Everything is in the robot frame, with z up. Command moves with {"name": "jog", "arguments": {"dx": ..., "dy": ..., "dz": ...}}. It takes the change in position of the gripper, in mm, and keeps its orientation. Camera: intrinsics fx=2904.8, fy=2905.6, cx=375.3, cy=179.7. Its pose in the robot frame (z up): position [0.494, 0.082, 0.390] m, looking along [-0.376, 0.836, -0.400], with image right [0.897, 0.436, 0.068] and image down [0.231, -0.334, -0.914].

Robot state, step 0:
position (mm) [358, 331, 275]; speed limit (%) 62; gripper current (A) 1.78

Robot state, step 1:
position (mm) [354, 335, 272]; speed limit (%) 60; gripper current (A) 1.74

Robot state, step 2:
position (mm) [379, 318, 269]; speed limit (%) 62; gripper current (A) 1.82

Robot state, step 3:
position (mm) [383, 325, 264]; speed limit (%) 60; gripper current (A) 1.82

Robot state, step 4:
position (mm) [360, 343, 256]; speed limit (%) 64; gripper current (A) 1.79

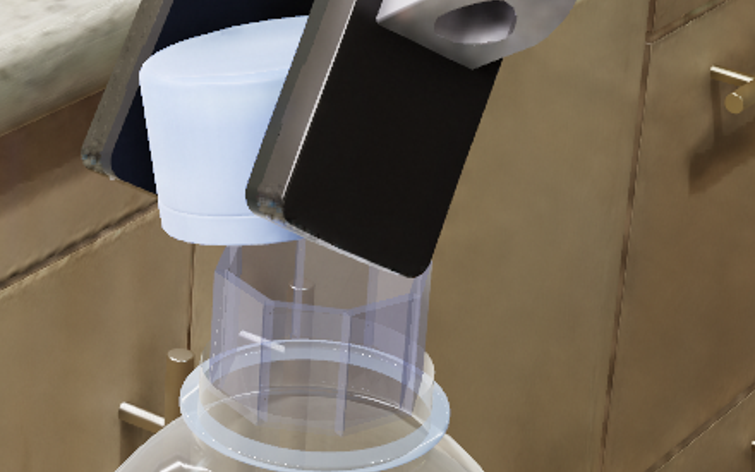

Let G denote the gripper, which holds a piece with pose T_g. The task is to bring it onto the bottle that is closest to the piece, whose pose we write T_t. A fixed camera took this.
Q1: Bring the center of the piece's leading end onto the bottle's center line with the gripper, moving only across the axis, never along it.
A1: {"name": "jog", "arguments": {"dx": 5, "dy": -3, "dz": 0}}
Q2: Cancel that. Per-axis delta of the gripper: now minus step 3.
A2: [-23, 18, -8]
